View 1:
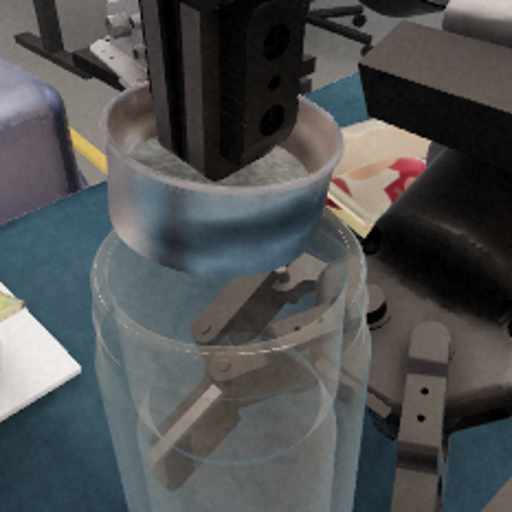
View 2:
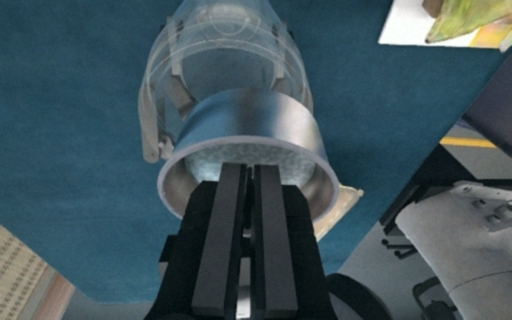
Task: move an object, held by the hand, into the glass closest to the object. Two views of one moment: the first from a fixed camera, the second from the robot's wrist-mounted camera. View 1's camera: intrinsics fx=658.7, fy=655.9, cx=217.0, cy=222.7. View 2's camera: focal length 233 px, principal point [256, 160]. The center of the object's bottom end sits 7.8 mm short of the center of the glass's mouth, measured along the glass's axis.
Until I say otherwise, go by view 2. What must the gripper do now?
Tilt the object's back end 6° to the right and 6° nearer to the camera, pivoting on its leading end. Move the object 7.2 mm to the left and 3.5 mm nearer to the camera. Then slide it straight in.
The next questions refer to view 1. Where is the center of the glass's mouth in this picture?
[226, 256]
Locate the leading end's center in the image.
[214, 209]
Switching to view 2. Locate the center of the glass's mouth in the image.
[229, 127]
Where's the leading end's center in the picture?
[250, 147]
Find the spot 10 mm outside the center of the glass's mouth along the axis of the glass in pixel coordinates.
[229, 144]
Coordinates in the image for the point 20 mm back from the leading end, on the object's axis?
[248, 196]
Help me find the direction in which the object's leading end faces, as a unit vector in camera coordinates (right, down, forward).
[0.02, -0.76, 0.65]
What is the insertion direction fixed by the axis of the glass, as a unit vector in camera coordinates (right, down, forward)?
[-0.08, -0.68, 0.73]
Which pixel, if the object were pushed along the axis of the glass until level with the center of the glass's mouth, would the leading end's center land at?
[249, 133]
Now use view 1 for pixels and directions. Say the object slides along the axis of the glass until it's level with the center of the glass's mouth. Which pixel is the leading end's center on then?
[215, 236]
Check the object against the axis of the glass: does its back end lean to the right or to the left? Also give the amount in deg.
8° right
